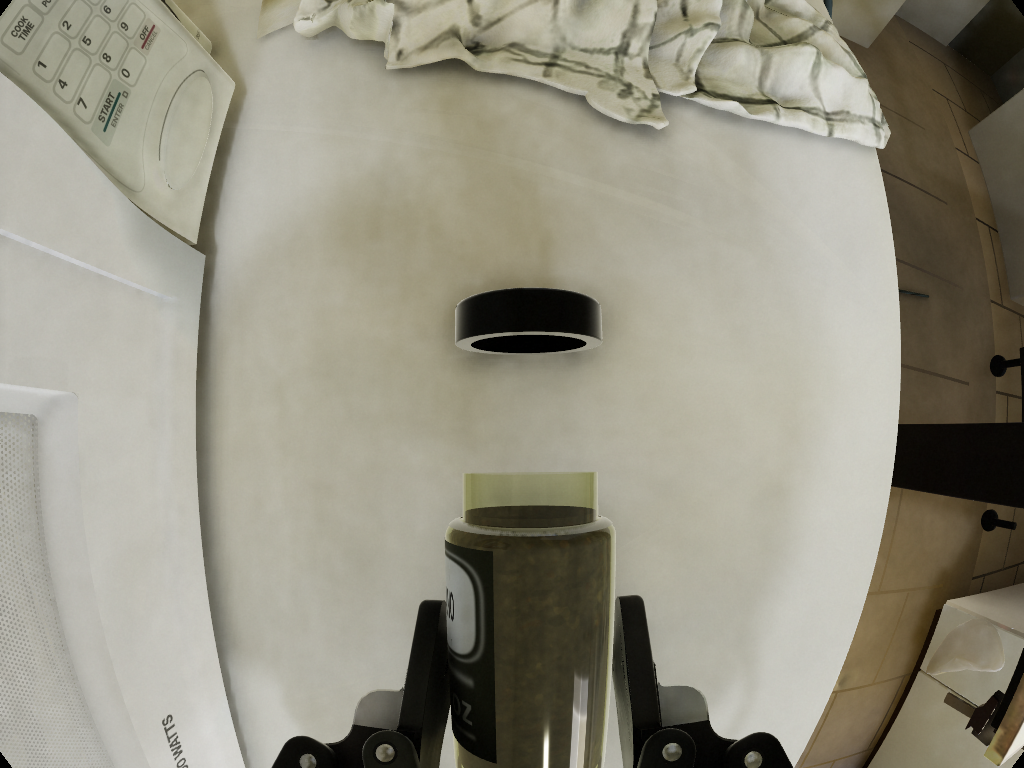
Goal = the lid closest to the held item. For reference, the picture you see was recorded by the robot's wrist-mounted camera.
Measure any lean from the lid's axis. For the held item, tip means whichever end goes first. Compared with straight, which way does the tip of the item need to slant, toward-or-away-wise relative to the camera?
Toward the camera

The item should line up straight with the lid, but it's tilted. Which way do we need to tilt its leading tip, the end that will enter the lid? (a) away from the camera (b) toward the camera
b

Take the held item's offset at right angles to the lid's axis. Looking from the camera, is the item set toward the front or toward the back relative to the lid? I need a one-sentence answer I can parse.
It is set toward the front.
